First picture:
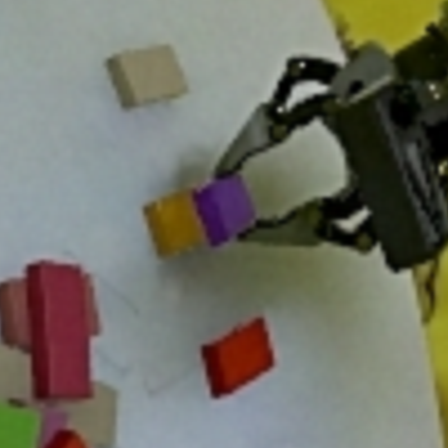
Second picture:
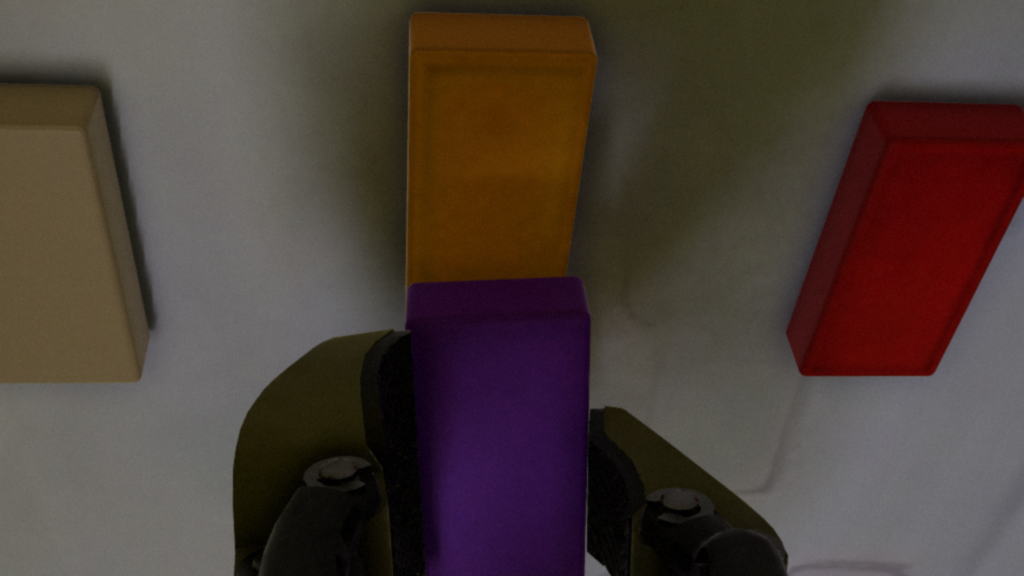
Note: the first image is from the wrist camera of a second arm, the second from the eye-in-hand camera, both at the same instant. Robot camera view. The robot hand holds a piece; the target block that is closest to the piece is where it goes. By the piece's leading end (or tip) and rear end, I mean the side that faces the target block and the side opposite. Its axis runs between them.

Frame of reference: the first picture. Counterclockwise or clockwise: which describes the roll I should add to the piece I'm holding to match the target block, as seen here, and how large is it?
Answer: Clockwise, 4°.

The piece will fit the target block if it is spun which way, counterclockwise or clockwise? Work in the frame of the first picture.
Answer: clockwise

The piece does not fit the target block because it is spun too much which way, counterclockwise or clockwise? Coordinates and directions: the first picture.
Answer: counterclockwise

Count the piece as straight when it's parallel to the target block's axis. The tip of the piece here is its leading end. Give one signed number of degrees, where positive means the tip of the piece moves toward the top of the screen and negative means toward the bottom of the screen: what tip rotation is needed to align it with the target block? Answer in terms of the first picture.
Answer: 2

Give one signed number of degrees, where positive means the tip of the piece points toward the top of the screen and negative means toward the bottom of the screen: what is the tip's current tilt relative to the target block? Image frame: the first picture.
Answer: -2

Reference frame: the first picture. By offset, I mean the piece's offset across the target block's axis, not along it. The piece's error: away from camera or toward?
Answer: Toward the camera.

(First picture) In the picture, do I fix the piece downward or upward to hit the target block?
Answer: Fix it upward in the picture.

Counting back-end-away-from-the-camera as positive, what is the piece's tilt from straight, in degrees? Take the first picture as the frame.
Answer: 12 degrees

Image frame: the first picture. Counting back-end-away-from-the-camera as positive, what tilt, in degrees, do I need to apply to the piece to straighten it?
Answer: -12 degrees

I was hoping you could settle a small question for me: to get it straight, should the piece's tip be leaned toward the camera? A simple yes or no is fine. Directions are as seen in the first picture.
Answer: No
